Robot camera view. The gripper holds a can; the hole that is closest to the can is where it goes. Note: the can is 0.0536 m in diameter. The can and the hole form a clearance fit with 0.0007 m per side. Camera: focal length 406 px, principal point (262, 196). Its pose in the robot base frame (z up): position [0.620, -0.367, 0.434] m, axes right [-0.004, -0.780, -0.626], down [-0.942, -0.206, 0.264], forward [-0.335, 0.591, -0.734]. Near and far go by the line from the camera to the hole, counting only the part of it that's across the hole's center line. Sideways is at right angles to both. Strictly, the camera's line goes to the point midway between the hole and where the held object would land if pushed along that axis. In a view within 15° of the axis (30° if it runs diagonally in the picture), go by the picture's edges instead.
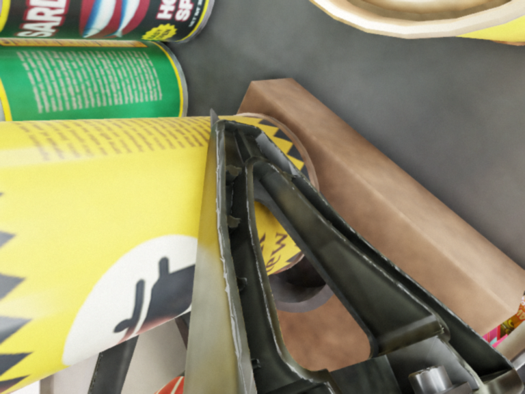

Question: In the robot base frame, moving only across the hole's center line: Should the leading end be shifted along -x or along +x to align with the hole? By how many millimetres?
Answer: -x, 23 mm

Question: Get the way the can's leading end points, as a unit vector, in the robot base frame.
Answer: [-0.09, -0.06, -0.99]

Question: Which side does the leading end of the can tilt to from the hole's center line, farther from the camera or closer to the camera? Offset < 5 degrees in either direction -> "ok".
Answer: ok

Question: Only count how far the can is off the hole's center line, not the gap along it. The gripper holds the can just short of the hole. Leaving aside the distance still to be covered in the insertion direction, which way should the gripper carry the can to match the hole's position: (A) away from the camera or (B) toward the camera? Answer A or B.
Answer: A

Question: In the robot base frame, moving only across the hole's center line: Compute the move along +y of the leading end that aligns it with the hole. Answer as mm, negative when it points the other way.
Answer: 5

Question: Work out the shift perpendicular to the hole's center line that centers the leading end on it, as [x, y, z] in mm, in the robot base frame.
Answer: [-23.4, 5.2, 0.0]

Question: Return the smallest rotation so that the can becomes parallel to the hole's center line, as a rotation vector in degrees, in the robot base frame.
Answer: [4, -5, 0]

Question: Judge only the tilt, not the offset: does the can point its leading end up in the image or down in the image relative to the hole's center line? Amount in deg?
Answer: Down, 6 degrees

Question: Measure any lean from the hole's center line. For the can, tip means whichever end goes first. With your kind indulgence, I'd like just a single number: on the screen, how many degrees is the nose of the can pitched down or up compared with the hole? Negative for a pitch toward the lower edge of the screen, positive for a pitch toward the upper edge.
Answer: -6°

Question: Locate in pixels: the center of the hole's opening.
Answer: (271, 237)

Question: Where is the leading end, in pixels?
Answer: (254, 194)

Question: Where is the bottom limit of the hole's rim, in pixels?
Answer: (302, 301)

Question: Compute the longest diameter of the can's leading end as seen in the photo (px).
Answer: 161 px

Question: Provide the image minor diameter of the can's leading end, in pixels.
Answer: 116 px

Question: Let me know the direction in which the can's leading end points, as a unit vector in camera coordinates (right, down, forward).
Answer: [0.67, -0.16, 0.72]

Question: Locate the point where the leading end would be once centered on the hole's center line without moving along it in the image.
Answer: (244, 252)

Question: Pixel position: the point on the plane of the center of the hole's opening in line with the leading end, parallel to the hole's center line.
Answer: (282, 183)

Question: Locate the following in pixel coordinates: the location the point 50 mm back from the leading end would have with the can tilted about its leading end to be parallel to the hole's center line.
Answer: (124, 247)
